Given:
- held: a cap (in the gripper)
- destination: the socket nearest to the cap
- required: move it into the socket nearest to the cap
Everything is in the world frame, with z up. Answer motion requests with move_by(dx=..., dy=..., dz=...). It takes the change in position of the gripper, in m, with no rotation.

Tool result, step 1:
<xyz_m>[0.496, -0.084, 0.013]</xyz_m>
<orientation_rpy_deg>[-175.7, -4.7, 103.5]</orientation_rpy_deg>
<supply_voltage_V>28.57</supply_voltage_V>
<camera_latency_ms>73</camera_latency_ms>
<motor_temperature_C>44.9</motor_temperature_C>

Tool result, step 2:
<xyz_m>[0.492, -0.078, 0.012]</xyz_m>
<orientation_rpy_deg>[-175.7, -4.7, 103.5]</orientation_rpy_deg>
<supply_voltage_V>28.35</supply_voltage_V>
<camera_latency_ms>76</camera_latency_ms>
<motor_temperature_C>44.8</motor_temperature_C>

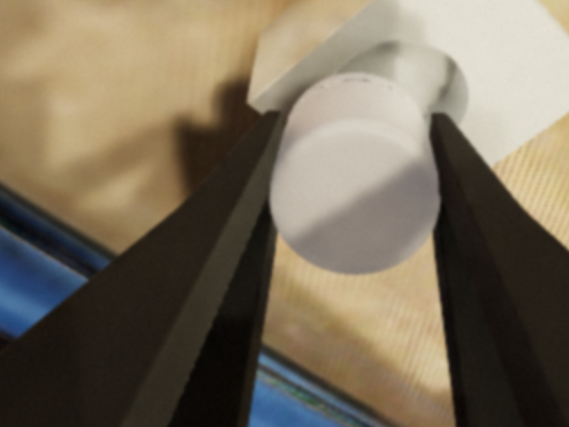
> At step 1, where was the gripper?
[0.496, -0.084, 0.013]
